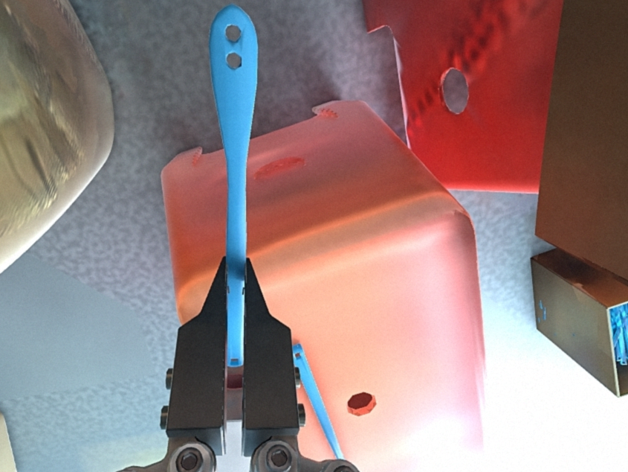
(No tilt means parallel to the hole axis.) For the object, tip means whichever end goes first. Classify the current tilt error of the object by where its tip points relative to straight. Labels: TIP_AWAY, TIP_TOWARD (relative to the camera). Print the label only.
TIP_AWAY
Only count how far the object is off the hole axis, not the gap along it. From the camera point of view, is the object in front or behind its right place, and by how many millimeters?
Behind, 2 mm
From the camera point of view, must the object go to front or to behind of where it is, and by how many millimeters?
To front, 2 mm
